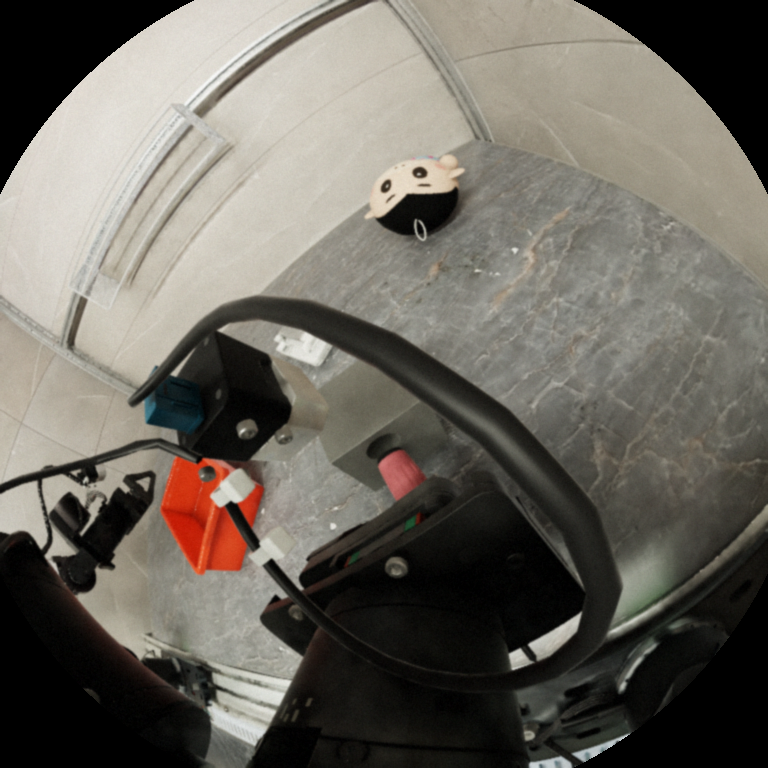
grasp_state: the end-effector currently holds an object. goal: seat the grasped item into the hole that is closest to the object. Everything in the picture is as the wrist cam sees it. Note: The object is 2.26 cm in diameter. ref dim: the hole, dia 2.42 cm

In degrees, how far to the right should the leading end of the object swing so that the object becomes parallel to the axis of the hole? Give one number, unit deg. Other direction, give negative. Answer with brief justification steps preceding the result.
Leading end at [387, 453]
50 mm back along its center line: [432, 519]
If it were straight, that would be at [427, 519]
The difference has a component of 3.9 px to the right
At about 1.77 px/mm, that's 3.9 / 1.77 = 2.2 mm
Its back end leans asin(2.2 / 50) = 3° that way, so its leading end points to the left
=> +3
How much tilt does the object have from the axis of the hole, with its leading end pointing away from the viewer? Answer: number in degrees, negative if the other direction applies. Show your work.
Leading end at [387, 453]
50 mm back along its center line: [432, 519]
If it were straight, that would be at [427, 519]
The difference has a component of 4.5 px away from the viewer
At about 0.46 px/mm, that's 4.5 / 0.46 = 9.8 mm
Its back end leans asin(9.8 / 50) = 11° that way, so its leading end points toward the viewer
=> -11
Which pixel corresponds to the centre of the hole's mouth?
[383, 446]
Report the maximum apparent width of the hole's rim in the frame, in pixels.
38 px
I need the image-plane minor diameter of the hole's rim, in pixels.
20 px
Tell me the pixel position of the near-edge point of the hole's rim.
[378, 437]
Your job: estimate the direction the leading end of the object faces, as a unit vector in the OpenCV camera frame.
[-0.51, -0.69, 0.51]
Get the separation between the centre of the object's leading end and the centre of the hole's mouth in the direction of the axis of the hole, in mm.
5.9 mm
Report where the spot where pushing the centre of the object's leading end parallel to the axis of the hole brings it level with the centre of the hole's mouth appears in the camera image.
[383, 446]
